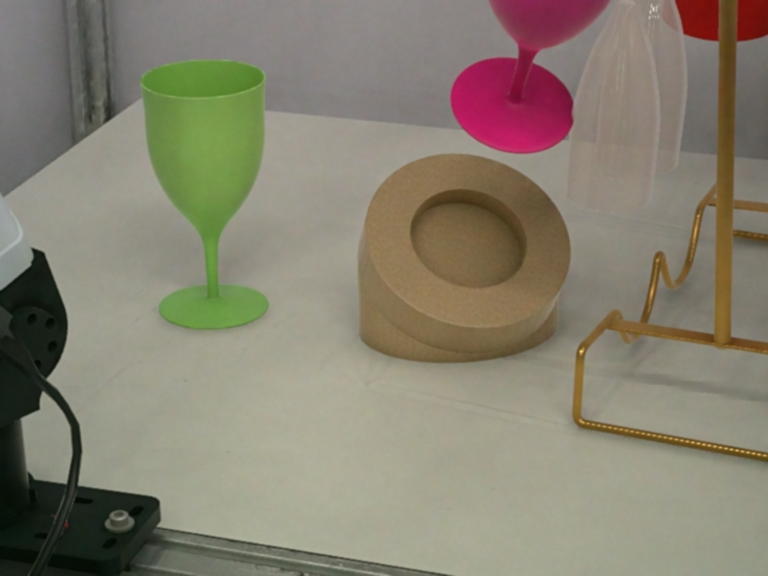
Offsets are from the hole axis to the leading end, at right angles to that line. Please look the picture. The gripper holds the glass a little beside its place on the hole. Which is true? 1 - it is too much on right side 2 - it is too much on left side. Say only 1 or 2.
2

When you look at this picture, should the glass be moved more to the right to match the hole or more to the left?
right

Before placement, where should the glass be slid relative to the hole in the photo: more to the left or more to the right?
It should be slid more to the right.

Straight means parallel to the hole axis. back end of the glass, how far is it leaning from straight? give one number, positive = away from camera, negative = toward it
+3°

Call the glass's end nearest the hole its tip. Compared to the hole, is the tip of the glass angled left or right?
Right.

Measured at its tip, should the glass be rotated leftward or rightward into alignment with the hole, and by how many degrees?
Leftward, 3°

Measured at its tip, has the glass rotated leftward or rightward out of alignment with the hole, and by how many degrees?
Rightward, 3°
